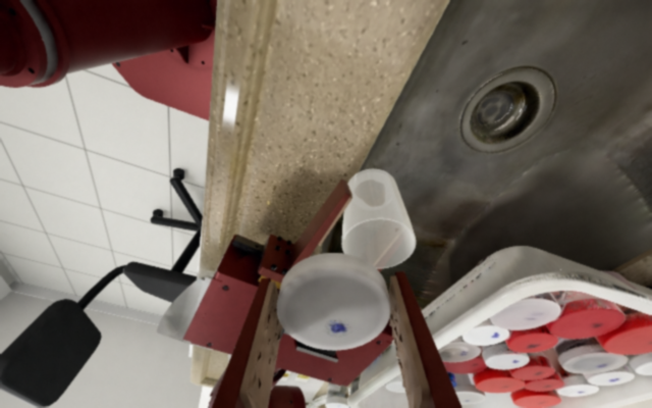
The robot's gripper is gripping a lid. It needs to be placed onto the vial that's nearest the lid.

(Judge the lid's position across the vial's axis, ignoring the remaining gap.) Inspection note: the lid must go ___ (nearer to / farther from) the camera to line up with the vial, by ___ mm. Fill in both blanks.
Farther from, 11.9 mm
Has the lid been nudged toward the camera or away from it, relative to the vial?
Toward it
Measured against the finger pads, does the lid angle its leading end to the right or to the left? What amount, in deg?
0°
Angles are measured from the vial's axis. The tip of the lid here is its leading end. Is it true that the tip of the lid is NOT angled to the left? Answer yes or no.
no
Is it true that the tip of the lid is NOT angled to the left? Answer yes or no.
no
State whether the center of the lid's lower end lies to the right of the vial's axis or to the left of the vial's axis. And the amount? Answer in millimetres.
21.6 mm left
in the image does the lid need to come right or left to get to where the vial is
right
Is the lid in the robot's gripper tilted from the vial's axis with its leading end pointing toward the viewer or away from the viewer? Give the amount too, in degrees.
12° away
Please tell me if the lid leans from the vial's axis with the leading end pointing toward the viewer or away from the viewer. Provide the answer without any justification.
away
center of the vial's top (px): [378, 246]
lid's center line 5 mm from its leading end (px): [333, 305]
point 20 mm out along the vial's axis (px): [382, 277]
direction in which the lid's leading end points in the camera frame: [0.02, -0.43, 0.90]
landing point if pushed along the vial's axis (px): [337, 231]
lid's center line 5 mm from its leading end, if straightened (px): [332, 307]
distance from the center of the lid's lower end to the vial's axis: 24.7 mm
